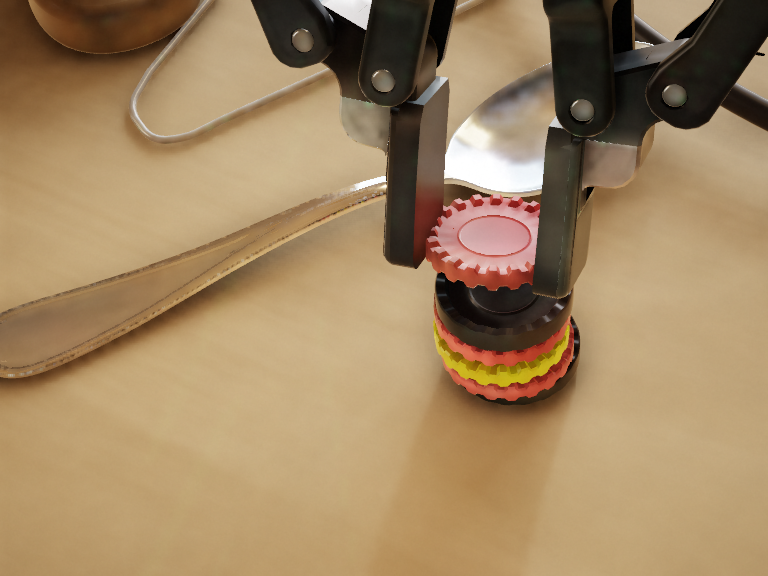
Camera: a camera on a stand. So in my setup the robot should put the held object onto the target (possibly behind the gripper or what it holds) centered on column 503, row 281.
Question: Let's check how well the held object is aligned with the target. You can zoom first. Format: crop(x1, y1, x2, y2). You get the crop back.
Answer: crop(390, 170, 650, 430)
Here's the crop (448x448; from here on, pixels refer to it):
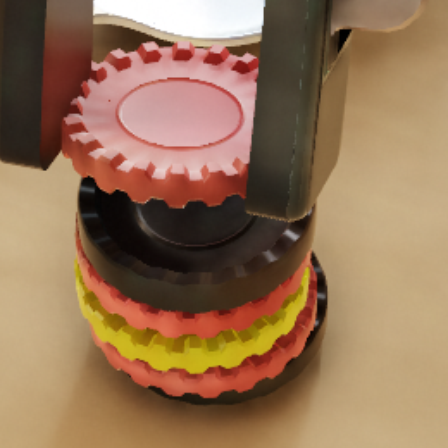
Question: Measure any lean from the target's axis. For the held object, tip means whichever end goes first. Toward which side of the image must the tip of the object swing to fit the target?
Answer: Right
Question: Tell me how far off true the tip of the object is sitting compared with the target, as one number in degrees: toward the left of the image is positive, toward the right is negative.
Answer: 4°
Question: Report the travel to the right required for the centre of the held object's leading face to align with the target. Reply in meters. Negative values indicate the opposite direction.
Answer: +0.002
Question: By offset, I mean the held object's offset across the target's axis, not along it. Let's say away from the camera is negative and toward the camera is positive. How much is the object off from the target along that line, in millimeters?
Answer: -2 mm
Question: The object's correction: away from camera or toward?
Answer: Toward the camera.
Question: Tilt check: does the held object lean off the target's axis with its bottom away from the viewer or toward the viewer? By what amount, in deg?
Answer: 14° toward
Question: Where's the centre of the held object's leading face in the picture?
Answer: [179, 138]
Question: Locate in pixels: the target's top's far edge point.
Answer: [192, 102]
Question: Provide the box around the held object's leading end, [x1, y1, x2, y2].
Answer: [58, 72, 301, 209]
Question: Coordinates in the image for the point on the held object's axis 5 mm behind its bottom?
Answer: [180, 106]
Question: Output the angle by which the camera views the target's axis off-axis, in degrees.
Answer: 40
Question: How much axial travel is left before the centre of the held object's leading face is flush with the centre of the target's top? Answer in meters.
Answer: 0.009 m
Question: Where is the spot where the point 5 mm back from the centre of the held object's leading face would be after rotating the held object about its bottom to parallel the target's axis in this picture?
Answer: [178, 113]
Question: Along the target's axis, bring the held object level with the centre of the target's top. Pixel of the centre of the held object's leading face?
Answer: [181, 181]
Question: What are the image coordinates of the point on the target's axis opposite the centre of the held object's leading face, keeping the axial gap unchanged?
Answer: [194, 150]
